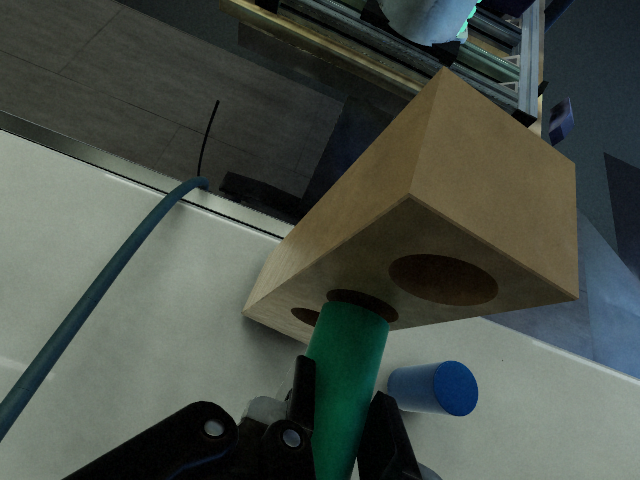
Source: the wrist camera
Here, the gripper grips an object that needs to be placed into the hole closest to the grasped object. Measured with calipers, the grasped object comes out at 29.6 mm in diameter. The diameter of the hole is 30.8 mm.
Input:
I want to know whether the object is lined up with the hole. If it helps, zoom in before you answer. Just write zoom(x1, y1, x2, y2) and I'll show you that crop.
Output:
zoom(160, 200, 440, 480)
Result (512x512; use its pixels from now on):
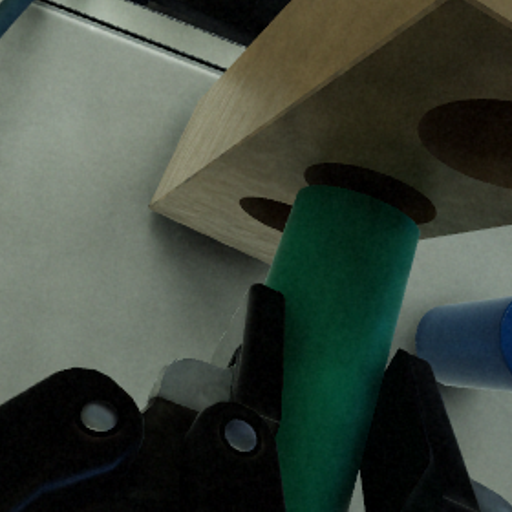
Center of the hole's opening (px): (368, 195)
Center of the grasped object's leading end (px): (357, 212)
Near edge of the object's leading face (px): (363, 192)
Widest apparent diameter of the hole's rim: 139 px
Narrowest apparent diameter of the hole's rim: 46 px
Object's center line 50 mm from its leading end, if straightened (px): (286, 449)
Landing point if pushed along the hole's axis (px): (361, 202)
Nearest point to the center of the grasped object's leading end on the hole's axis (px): (365, 206)
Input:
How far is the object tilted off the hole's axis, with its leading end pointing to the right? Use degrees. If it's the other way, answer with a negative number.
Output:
0
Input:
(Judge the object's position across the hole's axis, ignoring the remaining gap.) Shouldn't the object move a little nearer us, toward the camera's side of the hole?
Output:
Yes
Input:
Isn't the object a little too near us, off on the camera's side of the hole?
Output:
No
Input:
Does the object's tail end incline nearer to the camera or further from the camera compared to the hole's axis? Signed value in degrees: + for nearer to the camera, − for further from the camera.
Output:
-1
